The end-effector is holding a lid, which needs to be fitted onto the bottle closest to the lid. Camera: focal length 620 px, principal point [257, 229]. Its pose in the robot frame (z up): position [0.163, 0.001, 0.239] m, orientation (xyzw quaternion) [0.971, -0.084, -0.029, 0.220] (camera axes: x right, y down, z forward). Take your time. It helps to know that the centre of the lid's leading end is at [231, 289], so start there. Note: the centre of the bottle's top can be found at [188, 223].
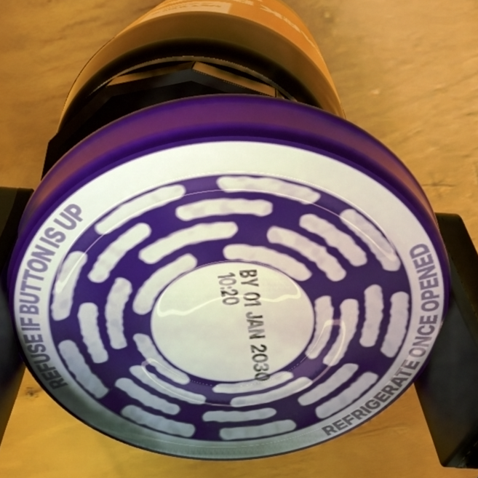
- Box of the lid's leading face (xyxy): [16, 92, 440, 422]
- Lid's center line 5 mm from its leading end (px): [232, 310]
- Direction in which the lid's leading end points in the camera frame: [-0.06, -0.57, 0.82]
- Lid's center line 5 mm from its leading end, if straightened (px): [230, 306]
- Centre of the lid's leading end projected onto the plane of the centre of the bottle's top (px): [238, 225]
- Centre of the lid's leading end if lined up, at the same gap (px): [170, 286]
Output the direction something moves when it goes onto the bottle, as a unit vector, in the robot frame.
[0.00, 0.00, -1.00]
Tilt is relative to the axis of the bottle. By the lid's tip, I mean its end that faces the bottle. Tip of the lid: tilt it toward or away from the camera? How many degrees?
Away, 8°
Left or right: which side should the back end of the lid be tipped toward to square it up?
Left
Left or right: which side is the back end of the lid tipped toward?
Right
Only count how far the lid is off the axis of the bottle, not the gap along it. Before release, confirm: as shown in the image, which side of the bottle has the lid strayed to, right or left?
Right
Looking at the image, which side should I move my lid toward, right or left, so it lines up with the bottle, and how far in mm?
Left, 10 mm
